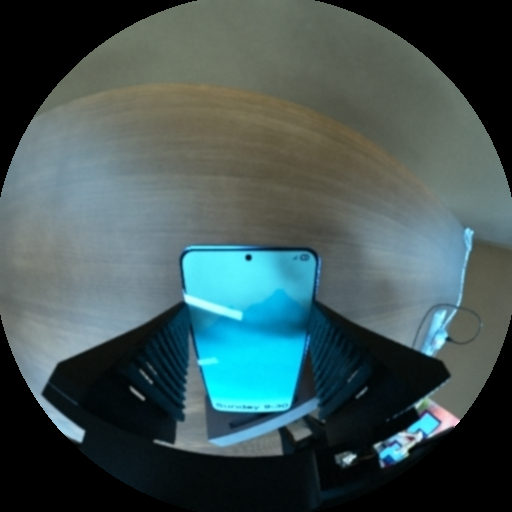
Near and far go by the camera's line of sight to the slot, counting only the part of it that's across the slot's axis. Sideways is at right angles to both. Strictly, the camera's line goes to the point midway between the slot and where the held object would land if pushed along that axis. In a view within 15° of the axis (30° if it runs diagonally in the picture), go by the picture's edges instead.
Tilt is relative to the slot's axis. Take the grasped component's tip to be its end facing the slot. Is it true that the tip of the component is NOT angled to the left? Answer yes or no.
no
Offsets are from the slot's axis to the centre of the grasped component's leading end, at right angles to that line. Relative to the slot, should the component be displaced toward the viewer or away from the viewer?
Toward the viewer
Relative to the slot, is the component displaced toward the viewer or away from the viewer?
Away from the viewer
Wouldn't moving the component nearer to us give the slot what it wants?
Yes
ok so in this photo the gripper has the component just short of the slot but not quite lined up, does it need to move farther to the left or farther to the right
farther to the right
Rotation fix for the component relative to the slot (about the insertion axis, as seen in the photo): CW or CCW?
CCW
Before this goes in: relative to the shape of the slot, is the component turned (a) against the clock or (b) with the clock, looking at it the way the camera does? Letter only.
b
